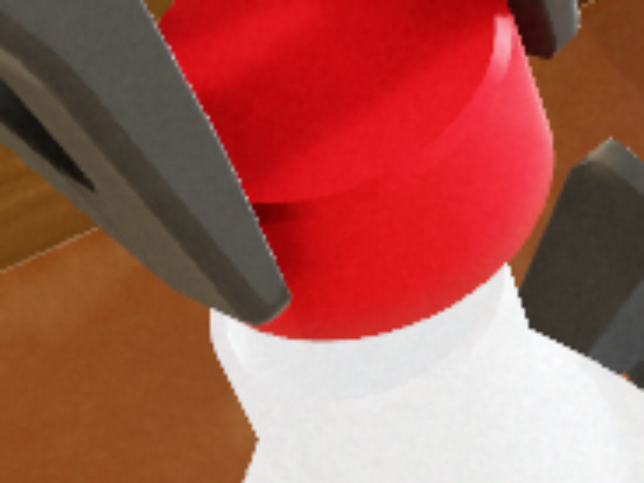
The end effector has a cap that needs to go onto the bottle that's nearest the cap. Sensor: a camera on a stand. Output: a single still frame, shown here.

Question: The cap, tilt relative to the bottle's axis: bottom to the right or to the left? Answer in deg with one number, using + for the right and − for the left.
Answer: +1
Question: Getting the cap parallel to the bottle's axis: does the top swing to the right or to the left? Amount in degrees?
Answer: Right, 1°
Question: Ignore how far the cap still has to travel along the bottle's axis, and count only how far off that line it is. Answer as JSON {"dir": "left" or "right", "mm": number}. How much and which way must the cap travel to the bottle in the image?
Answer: {"dir": "left", "mm": 3.5}
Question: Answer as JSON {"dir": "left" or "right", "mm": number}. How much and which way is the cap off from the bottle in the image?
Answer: {"dir": "right", "mm": 3.5}
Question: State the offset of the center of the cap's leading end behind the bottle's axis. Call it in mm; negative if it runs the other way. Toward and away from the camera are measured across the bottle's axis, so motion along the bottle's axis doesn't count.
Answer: +4.1
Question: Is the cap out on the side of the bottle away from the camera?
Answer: Yes
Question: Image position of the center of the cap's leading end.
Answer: [363, 188]
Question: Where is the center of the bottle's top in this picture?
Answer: [355, 289]
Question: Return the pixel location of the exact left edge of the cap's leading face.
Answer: [182, 260]
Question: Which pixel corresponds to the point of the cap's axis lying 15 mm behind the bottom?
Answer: [312, 60]
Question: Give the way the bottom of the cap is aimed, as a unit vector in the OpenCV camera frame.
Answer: [0.25, 0.62, 0.75]
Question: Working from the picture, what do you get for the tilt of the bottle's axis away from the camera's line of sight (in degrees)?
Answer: 41°
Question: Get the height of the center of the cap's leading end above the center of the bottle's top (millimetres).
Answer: 6.3 mm
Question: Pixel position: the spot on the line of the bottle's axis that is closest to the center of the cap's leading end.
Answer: [336, 240]
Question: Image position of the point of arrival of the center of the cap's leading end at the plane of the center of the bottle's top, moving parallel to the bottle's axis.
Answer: [382, 238]
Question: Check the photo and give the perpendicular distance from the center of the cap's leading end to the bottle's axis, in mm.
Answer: 5.4 mm
